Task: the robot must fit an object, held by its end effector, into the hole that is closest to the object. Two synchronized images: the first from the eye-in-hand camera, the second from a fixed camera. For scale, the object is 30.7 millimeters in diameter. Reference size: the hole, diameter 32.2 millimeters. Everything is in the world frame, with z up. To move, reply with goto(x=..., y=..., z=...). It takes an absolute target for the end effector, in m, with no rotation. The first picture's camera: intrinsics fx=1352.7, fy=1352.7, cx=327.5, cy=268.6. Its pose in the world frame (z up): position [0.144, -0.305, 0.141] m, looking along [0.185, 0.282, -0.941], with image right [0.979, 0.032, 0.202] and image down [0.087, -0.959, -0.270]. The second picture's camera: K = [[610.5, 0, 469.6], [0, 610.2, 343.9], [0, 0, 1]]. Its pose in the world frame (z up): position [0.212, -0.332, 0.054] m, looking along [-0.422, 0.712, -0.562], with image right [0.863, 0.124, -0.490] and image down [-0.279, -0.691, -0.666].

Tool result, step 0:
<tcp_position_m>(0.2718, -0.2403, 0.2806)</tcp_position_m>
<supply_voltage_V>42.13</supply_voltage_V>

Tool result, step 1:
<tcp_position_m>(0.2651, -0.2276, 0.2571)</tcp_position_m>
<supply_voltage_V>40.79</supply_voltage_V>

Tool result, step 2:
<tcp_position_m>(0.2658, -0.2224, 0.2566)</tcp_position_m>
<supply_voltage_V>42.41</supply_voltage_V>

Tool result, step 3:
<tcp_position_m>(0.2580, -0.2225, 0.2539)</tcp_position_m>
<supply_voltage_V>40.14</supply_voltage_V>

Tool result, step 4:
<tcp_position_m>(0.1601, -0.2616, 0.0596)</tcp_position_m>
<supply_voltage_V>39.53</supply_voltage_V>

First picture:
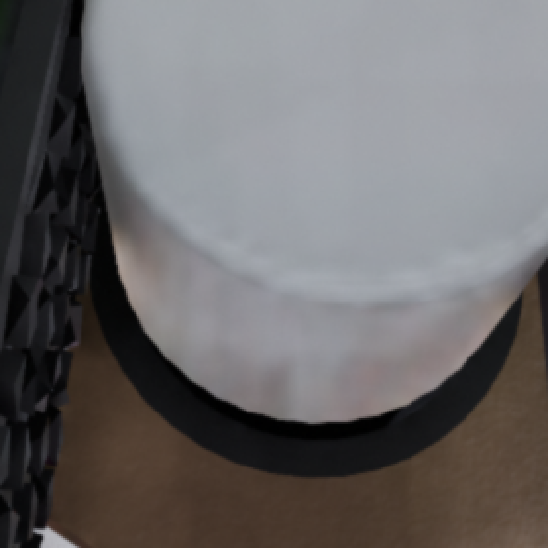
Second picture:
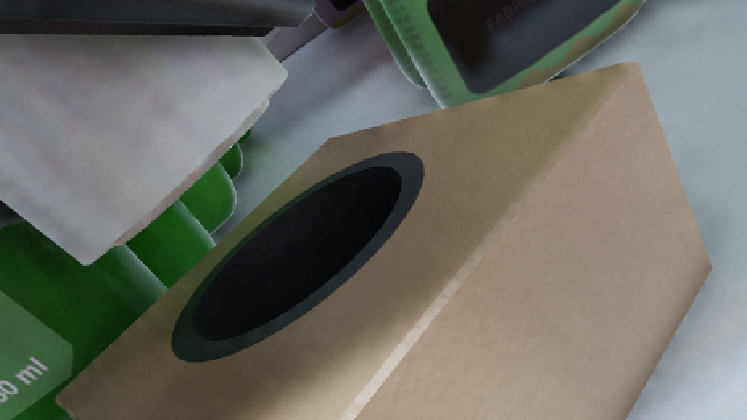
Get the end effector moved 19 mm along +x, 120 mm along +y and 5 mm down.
goto(x=0.1791, y=-0.1416, z=0.0546)

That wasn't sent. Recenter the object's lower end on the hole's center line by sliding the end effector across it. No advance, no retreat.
goto(x=0.1624, y=-0.2596, z=0.0596)

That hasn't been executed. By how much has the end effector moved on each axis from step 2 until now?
(-0.1057, -0.0392, -0.1970)

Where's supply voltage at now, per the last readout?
39.53 V
